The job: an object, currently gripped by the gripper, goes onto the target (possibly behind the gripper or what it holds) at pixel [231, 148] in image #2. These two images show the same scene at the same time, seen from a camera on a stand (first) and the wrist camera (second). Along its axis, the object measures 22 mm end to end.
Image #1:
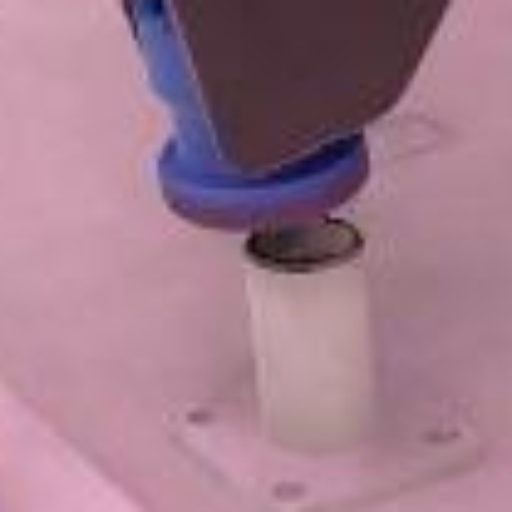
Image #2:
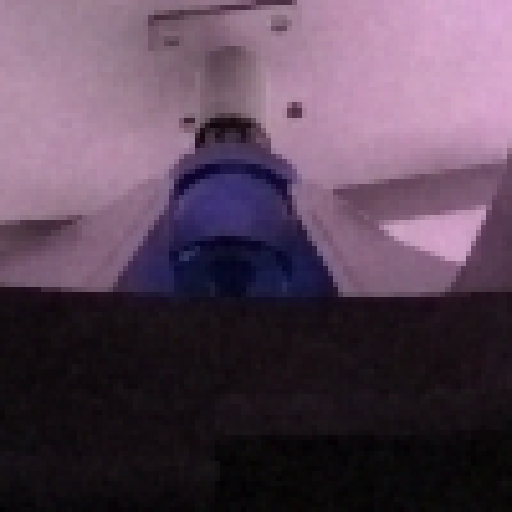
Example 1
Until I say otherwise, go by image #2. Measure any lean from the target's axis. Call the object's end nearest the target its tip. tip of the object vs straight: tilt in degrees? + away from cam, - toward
-4°
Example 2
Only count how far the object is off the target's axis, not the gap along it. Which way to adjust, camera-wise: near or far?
Near.
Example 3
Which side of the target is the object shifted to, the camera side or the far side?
The far side, 2.3 mm.
